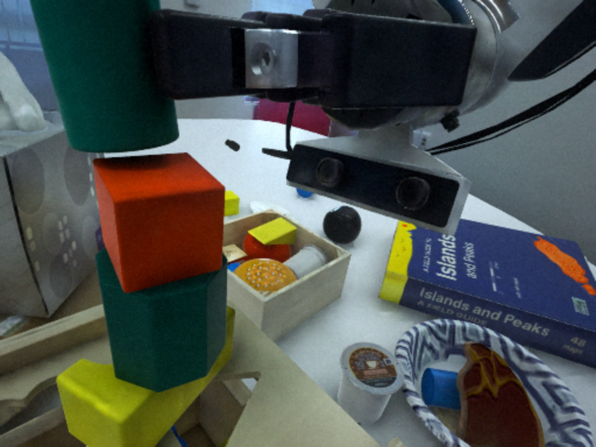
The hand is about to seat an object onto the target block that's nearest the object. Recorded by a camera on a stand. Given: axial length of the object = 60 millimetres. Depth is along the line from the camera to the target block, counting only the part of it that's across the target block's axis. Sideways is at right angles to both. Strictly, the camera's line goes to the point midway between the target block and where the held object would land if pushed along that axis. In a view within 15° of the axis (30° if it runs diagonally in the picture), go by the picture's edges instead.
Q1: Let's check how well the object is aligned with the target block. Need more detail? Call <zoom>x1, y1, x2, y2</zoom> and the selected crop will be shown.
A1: <zoom>20, 0, 290, 270</zoom>
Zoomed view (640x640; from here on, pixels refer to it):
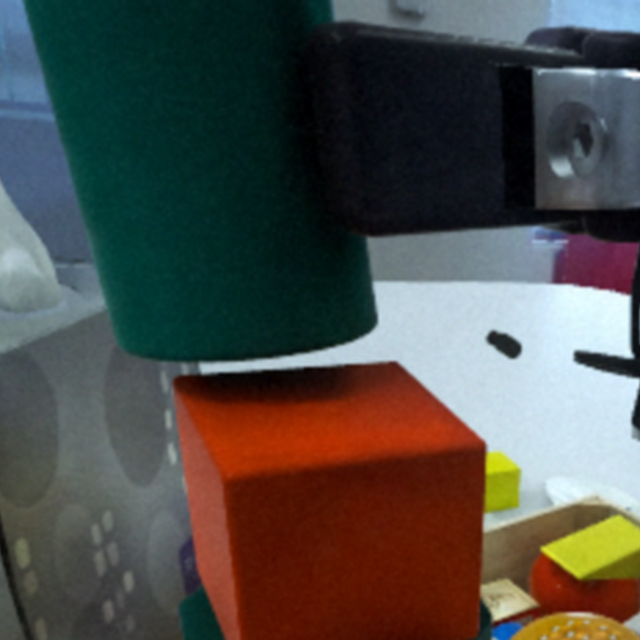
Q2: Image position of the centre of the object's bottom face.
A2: (255, 335)
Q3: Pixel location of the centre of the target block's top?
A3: (326, 405)
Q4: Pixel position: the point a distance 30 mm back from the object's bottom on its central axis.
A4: (200, 71)
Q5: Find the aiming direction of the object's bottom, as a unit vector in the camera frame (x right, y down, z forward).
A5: [0.01, 0.90, 0.43]
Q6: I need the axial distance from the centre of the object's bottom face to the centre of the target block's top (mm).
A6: 3 mm
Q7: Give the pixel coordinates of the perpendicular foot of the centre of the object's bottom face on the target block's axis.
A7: (325, 377)
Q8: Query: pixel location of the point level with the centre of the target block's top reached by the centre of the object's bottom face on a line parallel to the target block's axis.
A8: (257, 362)
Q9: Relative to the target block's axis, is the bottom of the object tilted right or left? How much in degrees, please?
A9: right, 7°
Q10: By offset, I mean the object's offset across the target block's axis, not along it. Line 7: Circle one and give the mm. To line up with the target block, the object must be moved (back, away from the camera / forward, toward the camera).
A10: Forward, toward the camera, 15 mm
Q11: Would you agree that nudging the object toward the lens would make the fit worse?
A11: No
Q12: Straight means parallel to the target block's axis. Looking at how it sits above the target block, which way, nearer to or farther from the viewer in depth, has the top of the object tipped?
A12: Away from the viewer
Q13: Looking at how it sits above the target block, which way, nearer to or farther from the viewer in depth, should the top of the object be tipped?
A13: Toward the viewer
